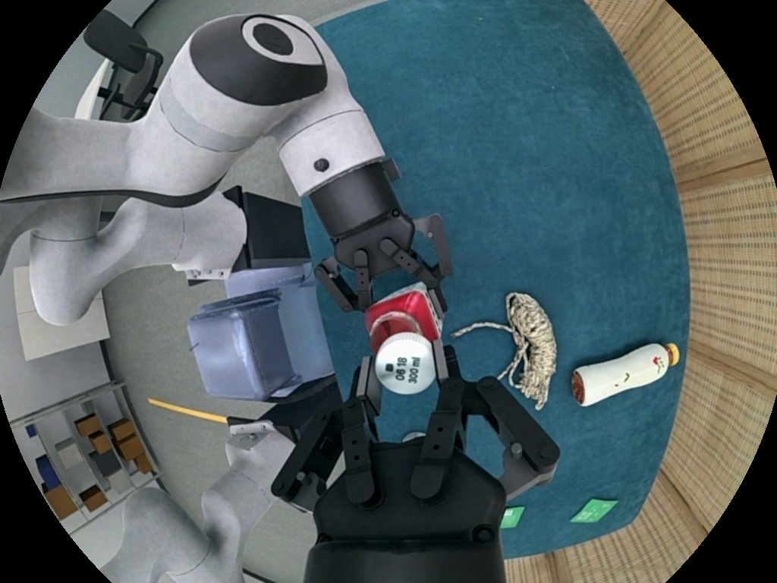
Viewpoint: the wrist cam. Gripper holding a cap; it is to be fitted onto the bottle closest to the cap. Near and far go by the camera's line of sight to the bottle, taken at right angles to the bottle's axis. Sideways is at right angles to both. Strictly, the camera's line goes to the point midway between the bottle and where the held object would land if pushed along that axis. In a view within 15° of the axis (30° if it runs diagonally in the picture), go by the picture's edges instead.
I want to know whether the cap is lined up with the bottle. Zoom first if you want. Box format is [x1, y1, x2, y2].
[350, 270, 490, 410]
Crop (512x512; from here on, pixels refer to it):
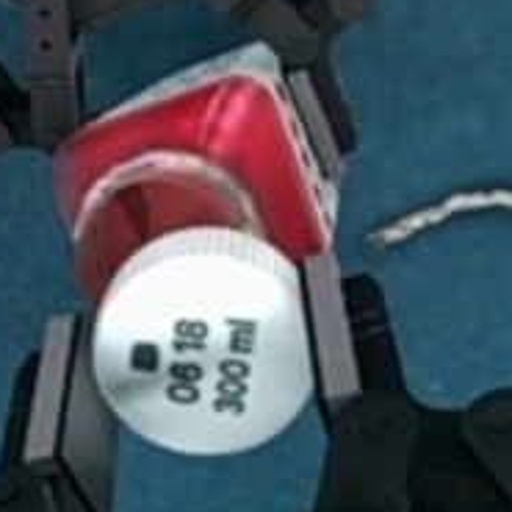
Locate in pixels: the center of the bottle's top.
[167, 245]
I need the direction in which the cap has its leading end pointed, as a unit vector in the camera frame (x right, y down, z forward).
[0.14, -0.21, 0.97]
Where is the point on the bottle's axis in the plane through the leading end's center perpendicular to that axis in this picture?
[137, 287]
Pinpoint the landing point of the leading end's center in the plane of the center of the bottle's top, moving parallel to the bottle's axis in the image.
[232, 275]
